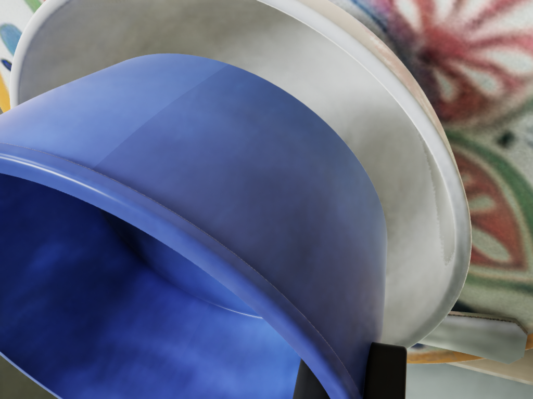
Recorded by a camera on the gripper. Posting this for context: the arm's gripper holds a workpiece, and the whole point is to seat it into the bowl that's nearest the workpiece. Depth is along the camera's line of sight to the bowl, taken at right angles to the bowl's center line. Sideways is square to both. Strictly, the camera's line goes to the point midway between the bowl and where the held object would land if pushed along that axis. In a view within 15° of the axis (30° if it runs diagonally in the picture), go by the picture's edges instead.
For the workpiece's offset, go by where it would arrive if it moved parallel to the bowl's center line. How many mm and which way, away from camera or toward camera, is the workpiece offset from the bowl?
10.4 mm toward the camera.
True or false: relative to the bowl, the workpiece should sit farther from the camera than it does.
True
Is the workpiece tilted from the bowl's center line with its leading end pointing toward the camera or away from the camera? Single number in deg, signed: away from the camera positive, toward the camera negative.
-1
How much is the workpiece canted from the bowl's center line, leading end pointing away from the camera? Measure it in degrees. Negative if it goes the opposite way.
-1
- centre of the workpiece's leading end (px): (220, 207)
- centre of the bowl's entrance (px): (215, 215)
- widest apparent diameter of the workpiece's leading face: 346 px
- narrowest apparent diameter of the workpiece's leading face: 219 px
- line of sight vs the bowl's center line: 52°
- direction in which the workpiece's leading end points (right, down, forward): [0.38, -0.64, 0.66]
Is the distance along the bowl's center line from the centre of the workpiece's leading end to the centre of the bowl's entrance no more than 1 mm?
no
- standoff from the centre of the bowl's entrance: 0.49 cm
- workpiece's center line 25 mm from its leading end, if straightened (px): (175, 272)
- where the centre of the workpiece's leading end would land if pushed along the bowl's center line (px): (228, 196)
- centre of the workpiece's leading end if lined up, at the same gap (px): (208, 226)
